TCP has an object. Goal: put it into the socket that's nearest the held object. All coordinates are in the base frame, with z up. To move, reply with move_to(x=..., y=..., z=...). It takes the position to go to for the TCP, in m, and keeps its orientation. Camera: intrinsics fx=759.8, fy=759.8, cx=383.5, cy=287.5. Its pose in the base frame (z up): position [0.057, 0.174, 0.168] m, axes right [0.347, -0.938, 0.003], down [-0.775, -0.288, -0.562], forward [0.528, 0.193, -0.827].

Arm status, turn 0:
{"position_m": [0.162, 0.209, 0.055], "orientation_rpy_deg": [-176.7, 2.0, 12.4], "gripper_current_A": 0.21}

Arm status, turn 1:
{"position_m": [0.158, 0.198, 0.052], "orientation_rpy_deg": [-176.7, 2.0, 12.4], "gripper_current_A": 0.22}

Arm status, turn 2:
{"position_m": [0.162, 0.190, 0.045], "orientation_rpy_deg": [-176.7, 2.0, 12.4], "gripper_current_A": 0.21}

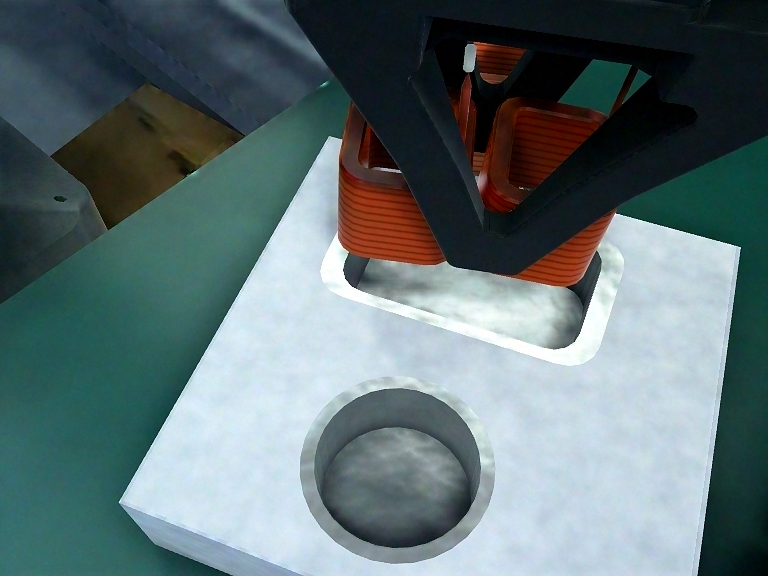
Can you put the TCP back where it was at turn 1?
move_to(x=0.158, y=0.198, z=0.052)
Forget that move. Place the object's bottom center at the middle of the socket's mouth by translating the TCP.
move_to(x=0.160, y=0.186, z=0.033)
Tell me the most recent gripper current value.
0.21 A
